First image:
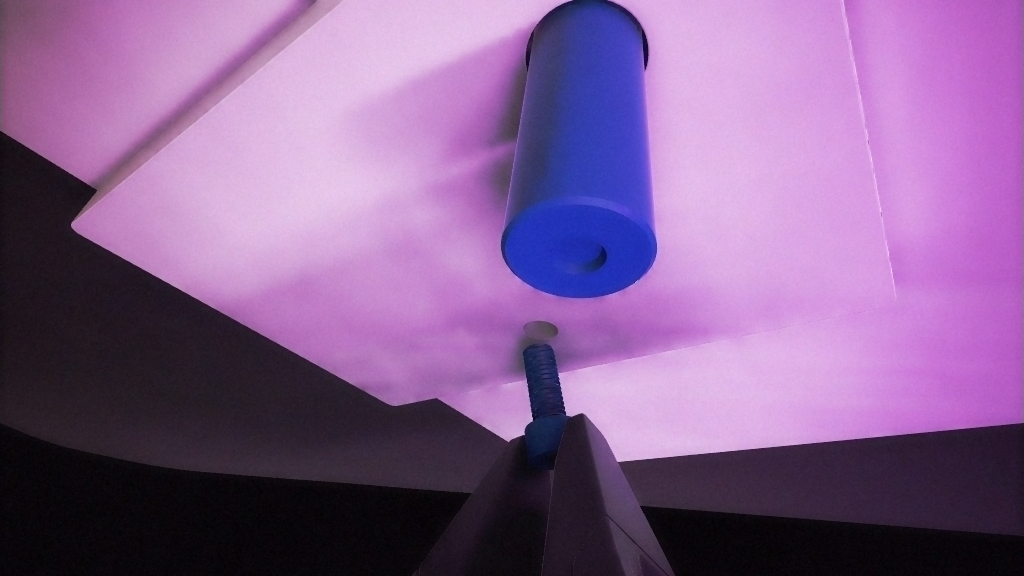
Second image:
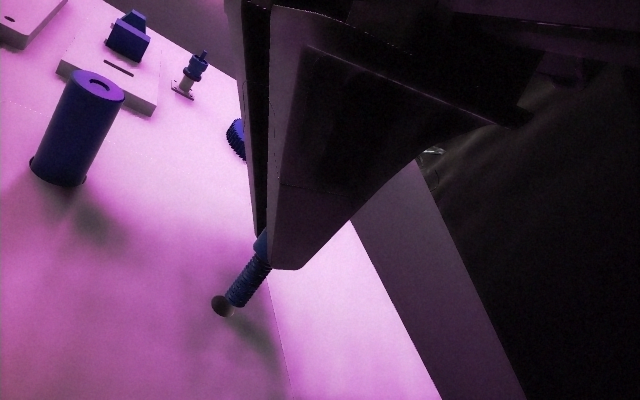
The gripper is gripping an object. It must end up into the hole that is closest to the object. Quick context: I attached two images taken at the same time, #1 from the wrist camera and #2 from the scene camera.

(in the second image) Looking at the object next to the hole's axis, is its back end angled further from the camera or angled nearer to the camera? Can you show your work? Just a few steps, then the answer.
If it were straight, the object would be seen about 49° from end-on
It's seen about 62° from end-on
Its back end leans 62 - 49 = 13° further from the camera, so its leading end points nearer to the camera
Answer: further

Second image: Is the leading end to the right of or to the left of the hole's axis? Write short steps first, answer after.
Leading end at (234, 300), hole at (223, 306)
Gap along the axis ≈ 5.1 mm
Pushed straight in, it lands at (226, 309)
Its miss has a component of 4.9 px to the right
Scale that way ≈ 2.88 px/mm
Offset = 4.9 / 2.88 = 1.7 mm
Answer: right
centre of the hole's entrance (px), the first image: (540, 330)
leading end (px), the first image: (538, 351)
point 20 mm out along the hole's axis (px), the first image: (533, 404)
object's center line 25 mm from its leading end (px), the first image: (554, 447)
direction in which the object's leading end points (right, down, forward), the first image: [-0.12, -0.78, 0.62]
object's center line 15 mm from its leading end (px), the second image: (259, 266)
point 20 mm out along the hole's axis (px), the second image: (254, 269)
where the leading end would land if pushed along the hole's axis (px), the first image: (539, 334)
